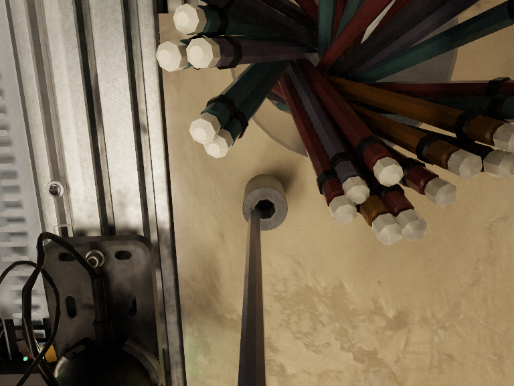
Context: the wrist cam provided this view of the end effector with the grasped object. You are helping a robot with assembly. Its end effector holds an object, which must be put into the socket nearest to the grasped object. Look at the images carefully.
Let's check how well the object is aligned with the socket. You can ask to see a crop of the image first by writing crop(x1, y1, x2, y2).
crop(200, 160, 300, 260)
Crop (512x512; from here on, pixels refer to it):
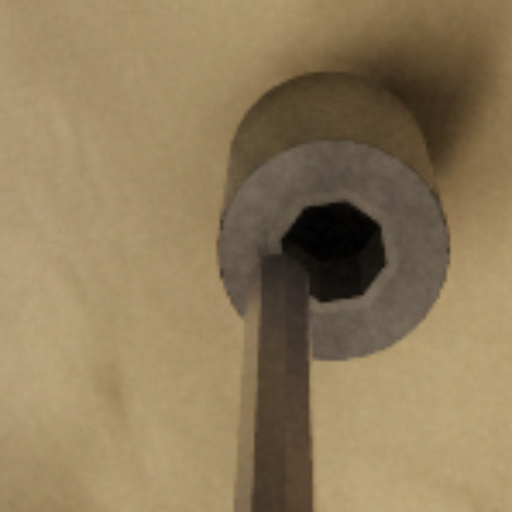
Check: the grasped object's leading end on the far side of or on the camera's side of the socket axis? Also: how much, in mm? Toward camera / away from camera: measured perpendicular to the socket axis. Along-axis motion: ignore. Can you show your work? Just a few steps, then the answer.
Leading end at (278, 281), socket at (333, 252)
Gap along the axis ≈ 2.4 mm
Pushed straight in, it lands at (278, 275)
Its miss has a component of 22.0 px away from the camera
Scale that way ≈ 8.33 px/mm
Offset = 22.0 / 8.33 = 2.6 mm
Answer: far side, 2.6 mm
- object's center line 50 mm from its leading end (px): (277, 433)
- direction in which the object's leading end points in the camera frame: [0.00, -0.23, 0.97]
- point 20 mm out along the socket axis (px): (337, 303)
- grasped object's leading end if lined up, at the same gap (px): (334, 257)
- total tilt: 1°
